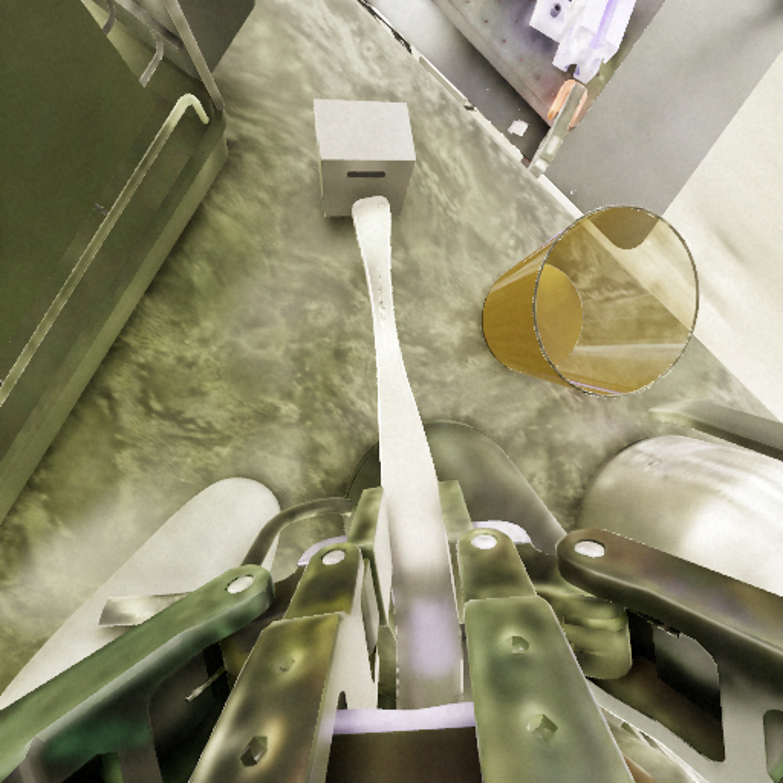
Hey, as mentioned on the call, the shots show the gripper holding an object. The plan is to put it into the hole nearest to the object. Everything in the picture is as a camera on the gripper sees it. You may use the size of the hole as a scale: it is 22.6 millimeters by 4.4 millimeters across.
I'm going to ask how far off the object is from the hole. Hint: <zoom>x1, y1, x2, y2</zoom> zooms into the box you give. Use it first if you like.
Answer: <zoom>240, 140, 470, 370</zoom>
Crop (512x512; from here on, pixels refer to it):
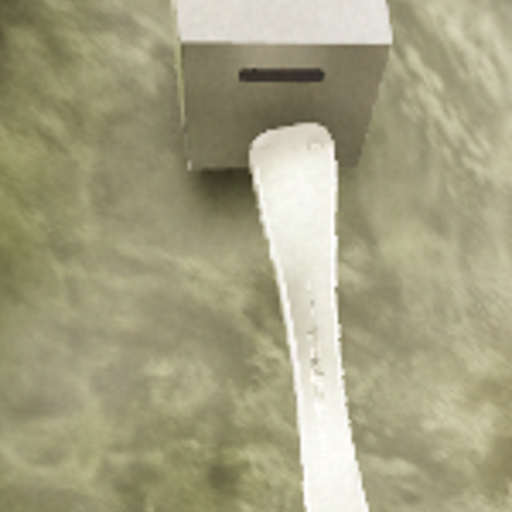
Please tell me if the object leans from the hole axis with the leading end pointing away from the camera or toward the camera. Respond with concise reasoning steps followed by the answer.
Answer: If it were straight, the object would be seen about 51° from end-on
It's seen about 31° from end-on
Its tail end leans 51 - 31 = 20° toward the camera, so its leading end points away from the camera
Answer: away
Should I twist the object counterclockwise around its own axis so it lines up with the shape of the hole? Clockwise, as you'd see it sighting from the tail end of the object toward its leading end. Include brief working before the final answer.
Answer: Across its leading end, its midline runs from (259, 135) to (318, 124)
Matched to the hole, that would run from (258, 128) to (318, 131)
So it's rolled about 14° counterclockwise
Answer: no
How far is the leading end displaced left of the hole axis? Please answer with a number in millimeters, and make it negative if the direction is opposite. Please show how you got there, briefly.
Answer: Leading end at (288, 129), hole at (282, 75)
Gap along the axis ≈ 13.5 mm
Pushed straight in, it lands at (282, 83)
Its miss has a component of 1.1 px left
Scale that way ≈ 3.84 px/mm
Offset = 1.1 / 3.84 = 0.3 mm
Answer: 0.3
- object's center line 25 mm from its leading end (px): (296, 190)
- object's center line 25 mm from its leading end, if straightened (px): (301, 217)
